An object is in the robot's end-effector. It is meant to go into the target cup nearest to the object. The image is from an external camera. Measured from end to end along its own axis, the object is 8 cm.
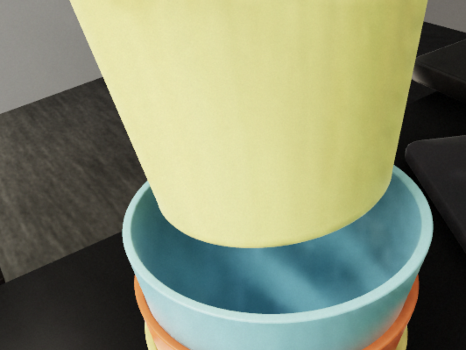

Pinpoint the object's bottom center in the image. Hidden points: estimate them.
(268, 182)
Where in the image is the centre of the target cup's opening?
(266, 210)
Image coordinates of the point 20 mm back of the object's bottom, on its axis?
(259, 110)
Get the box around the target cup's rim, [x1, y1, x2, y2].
[130, 138, 421, 312]
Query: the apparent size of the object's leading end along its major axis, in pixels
232 px
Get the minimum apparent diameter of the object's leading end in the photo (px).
120 px
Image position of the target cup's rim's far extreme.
(266, 138)
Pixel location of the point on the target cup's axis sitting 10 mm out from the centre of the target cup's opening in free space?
(266, 178)
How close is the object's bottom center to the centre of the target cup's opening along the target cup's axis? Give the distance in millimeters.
7 mm
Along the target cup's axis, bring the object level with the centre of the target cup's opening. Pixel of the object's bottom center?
(268, 203)
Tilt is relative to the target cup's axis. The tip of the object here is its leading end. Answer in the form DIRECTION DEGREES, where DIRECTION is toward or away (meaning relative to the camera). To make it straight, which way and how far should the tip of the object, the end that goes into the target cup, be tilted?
away 2
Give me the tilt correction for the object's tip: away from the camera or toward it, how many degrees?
Away from the camera, 2°
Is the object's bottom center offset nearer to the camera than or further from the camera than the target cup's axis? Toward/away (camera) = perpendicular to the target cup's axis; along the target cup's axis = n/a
further
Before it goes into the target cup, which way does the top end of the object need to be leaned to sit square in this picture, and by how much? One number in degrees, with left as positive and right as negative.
-5°
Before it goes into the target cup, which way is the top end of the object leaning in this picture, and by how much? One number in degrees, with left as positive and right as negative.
5°
